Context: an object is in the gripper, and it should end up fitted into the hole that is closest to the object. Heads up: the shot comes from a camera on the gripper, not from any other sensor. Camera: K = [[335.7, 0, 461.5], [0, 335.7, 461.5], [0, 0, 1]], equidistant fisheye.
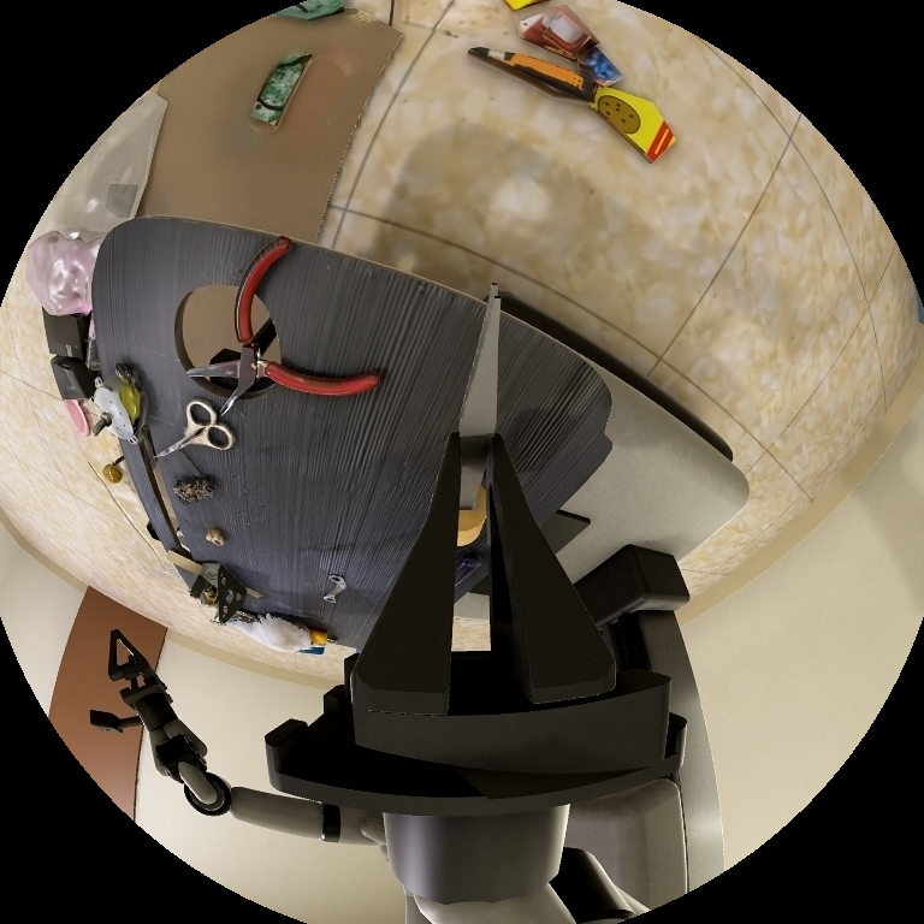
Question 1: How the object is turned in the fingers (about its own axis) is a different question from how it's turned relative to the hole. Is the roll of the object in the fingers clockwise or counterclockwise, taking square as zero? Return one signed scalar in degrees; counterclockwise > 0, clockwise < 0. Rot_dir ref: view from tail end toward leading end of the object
2
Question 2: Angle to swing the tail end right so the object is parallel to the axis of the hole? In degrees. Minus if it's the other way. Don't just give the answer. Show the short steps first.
Leading end at (465, 503)
50 mm back along its center line: (472, 453)
If it were straight, that would be at (470, 463)
The difference has a component of 1.7 px right
At about 2.92 px/mm, that's 1.7 / 2.92 = 0.6 mm
Its tail end leans asin(0.6 / 50) = 1° that way, so its leading end points left
So: -1
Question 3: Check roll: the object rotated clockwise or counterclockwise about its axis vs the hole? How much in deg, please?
counterclockwise, 2°
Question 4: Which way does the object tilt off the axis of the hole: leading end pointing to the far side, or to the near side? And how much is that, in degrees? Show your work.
If it were straight, the object would be seen about 16° from end-on
It's seen about 20° from end-on
Its tail end leans 20 - 16 = 4° to the far side, so its leading end points to the near side
So: near side, 4°
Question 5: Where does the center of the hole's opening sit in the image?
(459, 503)
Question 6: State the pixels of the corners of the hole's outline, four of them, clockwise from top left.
(445, 496), (474, 496), (474, 510), (445, 510)
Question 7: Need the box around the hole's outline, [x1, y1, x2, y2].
[445, 496, 474, 510]
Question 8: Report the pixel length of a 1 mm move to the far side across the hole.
2.0
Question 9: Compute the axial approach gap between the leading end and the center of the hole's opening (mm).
0.5 mm
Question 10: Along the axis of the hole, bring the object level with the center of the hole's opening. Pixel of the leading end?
(465, 503)
